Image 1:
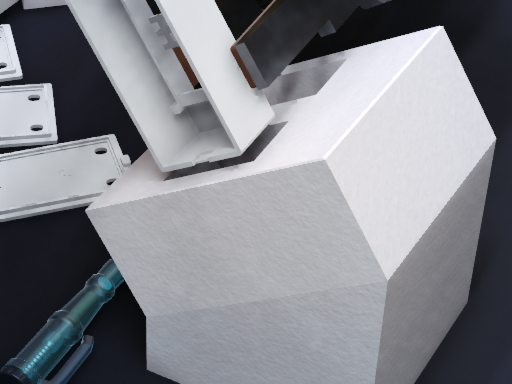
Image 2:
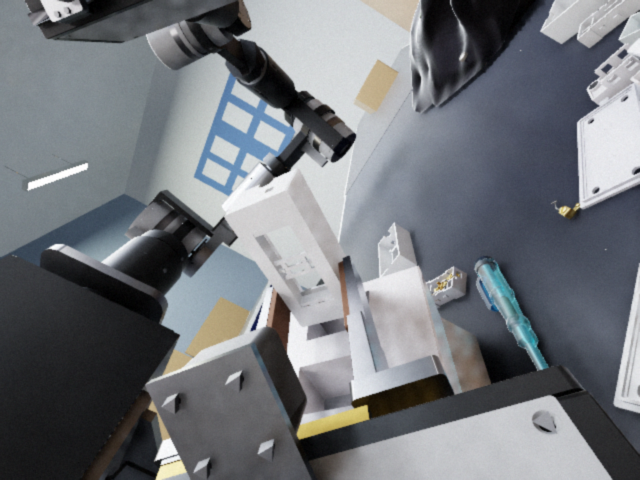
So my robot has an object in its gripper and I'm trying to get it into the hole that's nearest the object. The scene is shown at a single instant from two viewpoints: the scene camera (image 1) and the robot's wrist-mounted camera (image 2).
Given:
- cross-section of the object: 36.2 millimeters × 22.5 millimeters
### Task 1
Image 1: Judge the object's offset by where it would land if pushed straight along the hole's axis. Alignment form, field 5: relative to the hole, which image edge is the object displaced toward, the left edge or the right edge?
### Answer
Left edge
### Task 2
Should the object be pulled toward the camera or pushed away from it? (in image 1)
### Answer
pushed
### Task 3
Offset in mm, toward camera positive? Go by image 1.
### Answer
4.4 mm
